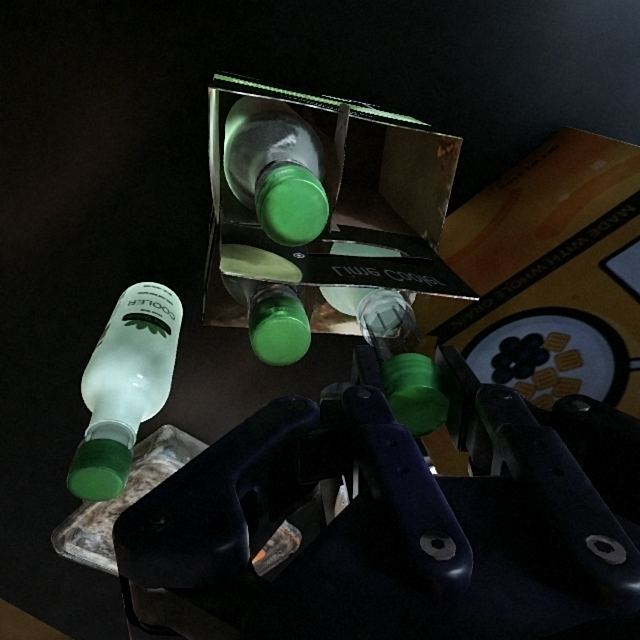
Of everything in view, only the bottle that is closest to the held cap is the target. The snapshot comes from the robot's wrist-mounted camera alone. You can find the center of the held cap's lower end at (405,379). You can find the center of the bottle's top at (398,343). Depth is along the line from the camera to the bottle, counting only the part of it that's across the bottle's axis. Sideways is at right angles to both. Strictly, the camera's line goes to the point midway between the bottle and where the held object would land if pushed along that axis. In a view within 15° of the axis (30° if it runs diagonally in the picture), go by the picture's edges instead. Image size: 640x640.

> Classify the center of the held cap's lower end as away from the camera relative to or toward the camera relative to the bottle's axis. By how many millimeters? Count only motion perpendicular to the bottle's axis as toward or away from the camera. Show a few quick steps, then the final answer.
Leading end at (405,379), bottle at (398,343)
Gap along the axis ≈ 30.6 mm
Pushed straight on, it lands at (382,334)
Its miss has a component of 15.0 px toward the camera
Scale that way ≈ 1.86 px/mm
Offset = 15.0 / 1.86 = 8.1 mm
Final answer: toward, 8.1 mm

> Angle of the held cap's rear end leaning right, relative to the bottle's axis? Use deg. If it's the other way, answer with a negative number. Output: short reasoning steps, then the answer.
Leading end at (405,379)
10 mm back along its center line: (410,398)
If it were straight, that would be at (414,397)
The difference has a component of 4.5 px left
At about 2.9 px/mm, that's 4.5 / 2.9 = 1.6 mm
Its rear end leans asin(1.6 / 10) = 9° that way, so its leading end points right
Final answer: -9

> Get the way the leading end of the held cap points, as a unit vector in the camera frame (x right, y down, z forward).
[-0.01, -0.55, 0.83]

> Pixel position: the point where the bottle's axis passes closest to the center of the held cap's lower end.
(423,388)
